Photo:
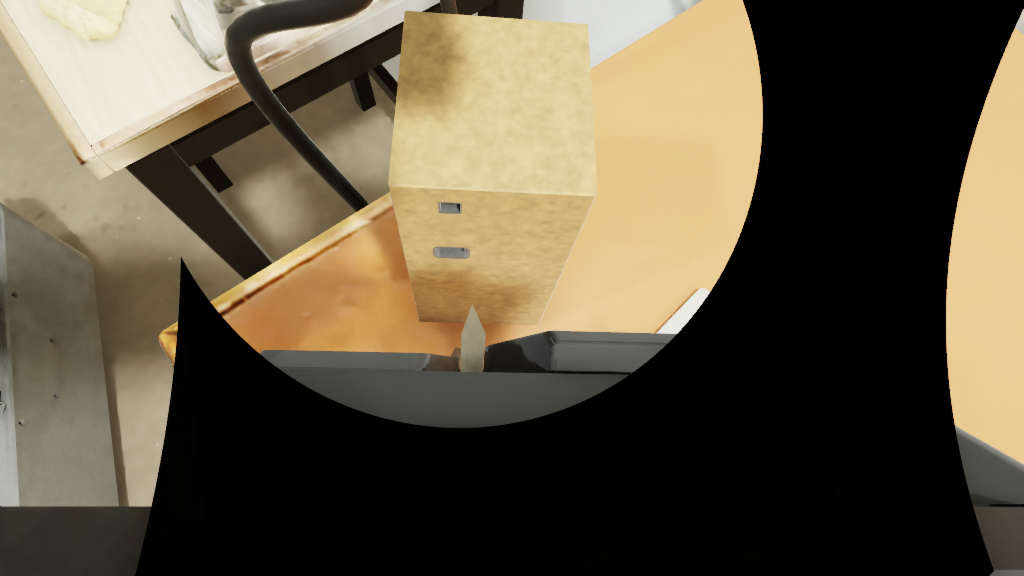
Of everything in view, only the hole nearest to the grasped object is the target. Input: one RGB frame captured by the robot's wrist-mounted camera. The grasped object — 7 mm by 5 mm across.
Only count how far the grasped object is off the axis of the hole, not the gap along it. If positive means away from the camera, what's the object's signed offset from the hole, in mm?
+3.0 mm
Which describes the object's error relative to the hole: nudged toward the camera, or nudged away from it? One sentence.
It's nudged away from the camera.
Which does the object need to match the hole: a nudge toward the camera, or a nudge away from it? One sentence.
It needs a nudge toward the camera.
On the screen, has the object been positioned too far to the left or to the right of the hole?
It has been positioned too far to the right.
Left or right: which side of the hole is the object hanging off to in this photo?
right
